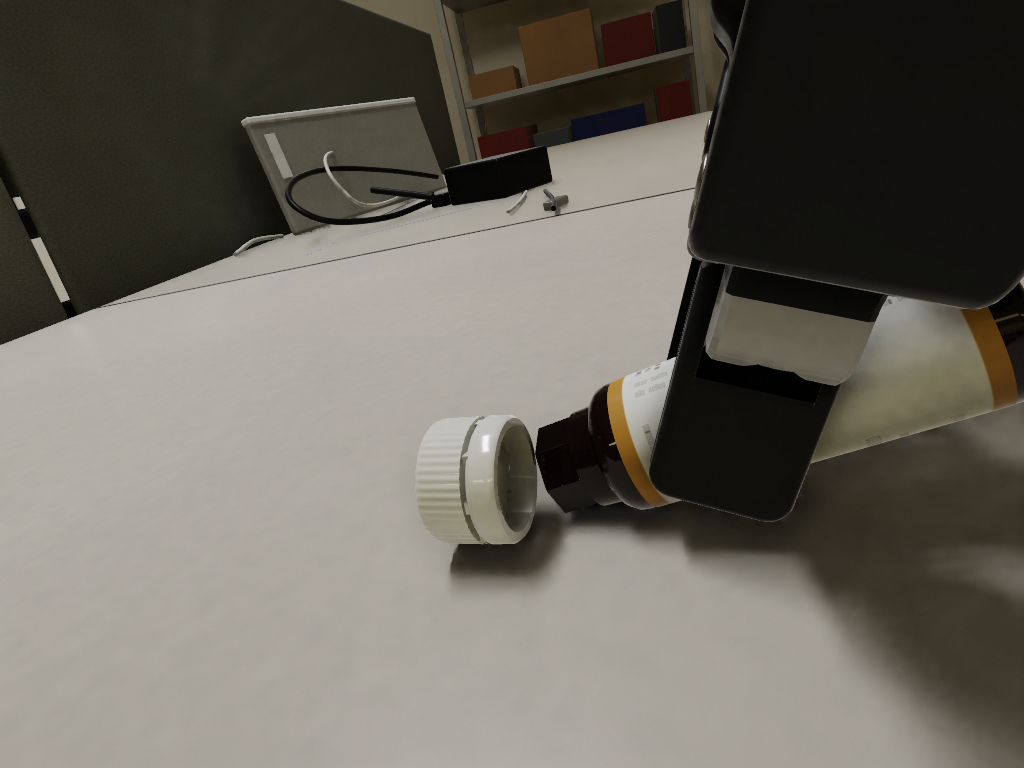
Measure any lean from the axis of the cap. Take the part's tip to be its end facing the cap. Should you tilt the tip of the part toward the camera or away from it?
toward
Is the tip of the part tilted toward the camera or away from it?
away
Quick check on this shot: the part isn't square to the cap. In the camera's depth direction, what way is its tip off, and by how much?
Away from the camera, 7.1°
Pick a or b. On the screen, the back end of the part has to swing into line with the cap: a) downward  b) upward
a
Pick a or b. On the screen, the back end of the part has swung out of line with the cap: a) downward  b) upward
b
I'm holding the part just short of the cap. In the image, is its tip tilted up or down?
Down
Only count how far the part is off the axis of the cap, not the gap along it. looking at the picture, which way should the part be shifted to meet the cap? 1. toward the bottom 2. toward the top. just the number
1
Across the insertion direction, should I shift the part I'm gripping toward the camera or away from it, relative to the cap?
I should shift it toward the camera.
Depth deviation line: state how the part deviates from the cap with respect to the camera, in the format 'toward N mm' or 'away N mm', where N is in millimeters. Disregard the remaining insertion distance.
away 13.0 mm
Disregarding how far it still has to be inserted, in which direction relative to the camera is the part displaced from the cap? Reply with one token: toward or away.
away
